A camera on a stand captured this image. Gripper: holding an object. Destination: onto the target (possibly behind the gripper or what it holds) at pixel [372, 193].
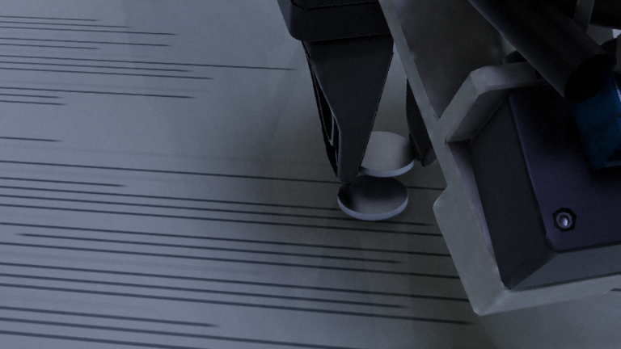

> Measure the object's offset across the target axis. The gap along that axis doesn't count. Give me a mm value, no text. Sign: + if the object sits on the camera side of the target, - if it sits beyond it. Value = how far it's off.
-11.7

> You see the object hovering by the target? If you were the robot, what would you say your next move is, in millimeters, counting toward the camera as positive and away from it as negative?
+11.7 mm

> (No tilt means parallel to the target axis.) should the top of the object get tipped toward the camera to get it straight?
no

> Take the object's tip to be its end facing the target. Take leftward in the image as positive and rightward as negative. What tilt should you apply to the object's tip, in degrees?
-4.1°

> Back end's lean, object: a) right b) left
a

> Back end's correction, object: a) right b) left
b

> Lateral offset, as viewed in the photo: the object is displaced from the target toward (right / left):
Right

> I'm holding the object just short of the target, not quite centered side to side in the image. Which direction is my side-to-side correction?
Leftward.

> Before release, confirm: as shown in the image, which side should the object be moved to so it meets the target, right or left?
Left
